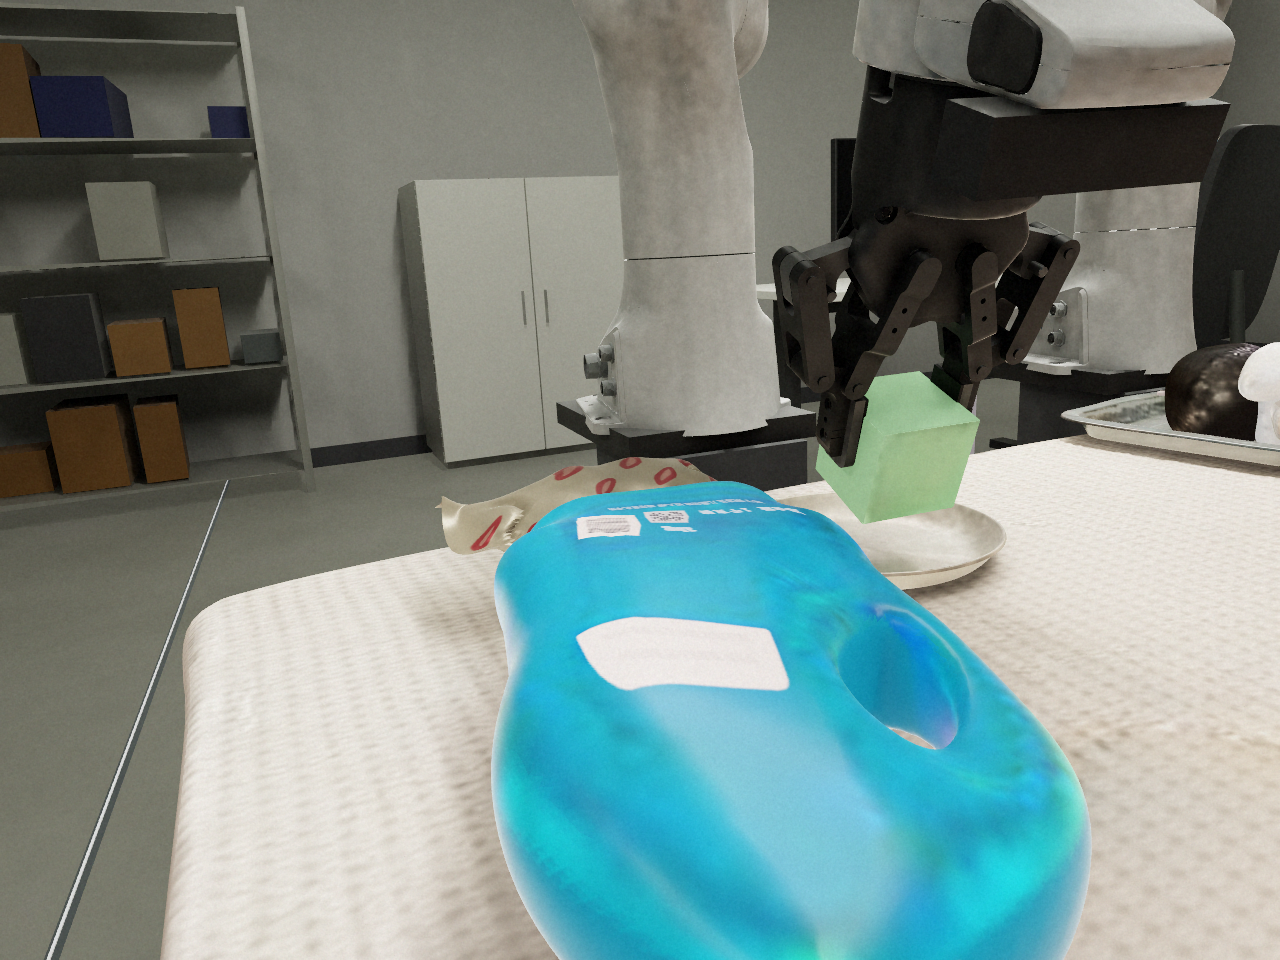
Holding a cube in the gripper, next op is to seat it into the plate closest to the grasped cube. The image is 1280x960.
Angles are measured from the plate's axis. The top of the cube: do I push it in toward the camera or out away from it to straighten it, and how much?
Out away from the camera, 18 degrees
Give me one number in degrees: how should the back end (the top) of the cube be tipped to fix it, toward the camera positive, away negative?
-18°
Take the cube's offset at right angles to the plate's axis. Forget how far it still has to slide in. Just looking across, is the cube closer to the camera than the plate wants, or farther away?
closer
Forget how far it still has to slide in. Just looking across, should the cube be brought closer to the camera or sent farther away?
farther away
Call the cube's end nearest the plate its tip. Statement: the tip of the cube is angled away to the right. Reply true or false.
false
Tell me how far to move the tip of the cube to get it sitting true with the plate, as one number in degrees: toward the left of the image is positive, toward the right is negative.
-9°
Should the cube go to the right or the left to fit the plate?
It should go to the left.
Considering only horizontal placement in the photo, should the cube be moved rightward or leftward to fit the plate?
It should be moved leftward.
